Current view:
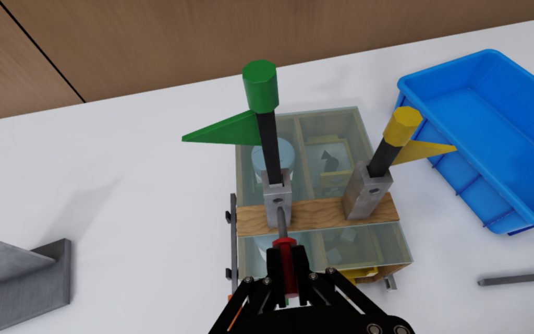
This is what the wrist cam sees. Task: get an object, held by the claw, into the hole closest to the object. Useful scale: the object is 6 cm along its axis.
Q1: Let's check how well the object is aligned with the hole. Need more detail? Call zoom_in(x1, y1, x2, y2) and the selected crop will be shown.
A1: zoom_in(230, 190, 330, 290)
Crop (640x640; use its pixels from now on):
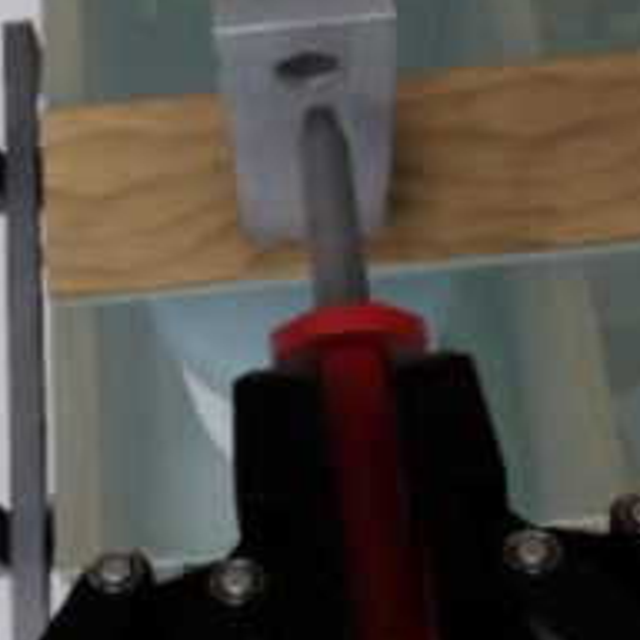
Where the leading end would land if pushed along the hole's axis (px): x=315, y=84
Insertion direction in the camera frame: [-0.08, -0.84, 0.53]
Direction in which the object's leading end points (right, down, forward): [-0.08, -0.77, 0.63]
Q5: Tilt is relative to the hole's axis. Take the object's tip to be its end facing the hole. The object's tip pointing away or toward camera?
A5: away
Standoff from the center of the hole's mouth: 3.3 mm
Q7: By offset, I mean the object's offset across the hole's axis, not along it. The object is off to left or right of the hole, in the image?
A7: Right
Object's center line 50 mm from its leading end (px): x=374, y=564
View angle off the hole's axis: 65°
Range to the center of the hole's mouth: 19.6 cm
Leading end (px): x=318, y=110
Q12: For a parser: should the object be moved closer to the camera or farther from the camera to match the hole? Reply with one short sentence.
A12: It should be moved closer to the camera.
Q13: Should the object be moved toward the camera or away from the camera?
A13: toward the camera
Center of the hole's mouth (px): x=307, y=70
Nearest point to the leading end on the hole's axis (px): x=310, y=96
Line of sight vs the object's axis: 60°
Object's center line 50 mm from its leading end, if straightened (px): x=374, y=579
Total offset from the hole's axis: 4.1 mm
